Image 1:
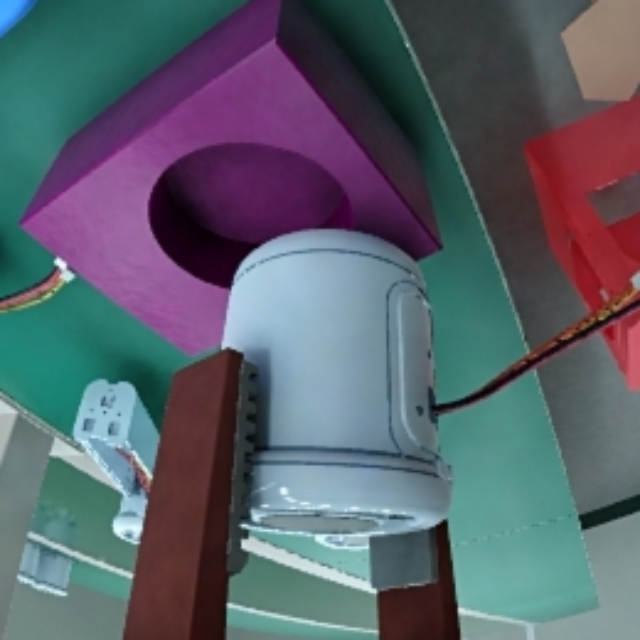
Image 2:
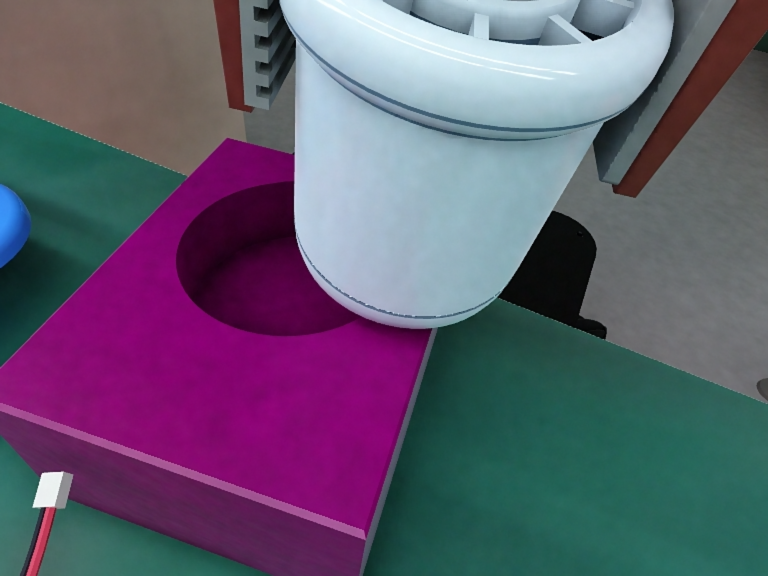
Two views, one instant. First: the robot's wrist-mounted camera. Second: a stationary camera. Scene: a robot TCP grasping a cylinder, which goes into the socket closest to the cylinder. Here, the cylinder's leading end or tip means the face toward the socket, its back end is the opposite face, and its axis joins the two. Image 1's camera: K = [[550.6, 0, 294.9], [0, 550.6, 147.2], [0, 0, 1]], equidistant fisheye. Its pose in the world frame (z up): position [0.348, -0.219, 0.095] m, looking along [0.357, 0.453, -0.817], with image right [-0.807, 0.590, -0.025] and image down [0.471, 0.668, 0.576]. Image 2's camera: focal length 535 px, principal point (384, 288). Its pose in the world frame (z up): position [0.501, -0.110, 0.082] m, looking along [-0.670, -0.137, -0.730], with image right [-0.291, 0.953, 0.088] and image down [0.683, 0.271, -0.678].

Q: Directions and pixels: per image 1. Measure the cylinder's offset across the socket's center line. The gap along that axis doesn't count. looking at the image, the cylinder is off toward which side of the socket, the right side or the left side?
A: the right side
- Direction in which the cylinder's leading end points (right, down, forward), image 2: [-0.14, 0.56, 0.82]
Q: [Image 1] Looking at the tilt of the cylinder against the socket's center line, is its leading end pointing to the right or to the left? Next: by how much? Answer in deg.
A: Right, 2 degrees
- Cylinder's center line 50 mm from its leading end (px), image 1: (321, 465)
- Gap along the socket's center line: 4.1 mm
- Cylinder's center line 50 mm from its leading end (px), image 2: (459, 42)
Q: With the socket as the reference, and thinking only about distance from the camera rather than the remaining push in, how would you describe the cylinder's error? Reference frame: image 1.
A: Further from the camera than the target
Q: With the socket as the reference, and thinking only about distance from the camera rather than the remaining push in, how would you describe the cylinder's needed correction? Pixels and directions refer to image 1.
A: Closer to the camera
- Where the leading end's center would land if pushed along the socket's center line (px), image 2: (402, 255)
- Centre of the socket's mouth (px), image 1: (249, 226)
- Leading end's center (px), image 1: (329, 281)
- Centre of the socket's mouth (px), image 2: (292, 247)
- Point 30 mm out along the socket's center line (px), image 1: (237, 321)
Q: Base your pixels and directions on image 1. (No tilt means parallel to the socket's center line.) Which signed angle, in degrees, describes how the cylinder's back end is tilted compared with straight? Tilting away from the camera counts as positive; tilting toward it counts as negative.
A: +9°
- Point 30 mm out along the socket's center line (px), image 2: (287, 135)
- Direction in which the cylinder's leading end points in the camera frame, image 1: [0.07, -0.69, 0.72]
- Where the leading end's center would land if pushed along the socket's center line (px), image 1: (329, 269)
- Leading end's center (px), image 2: (404, 242)
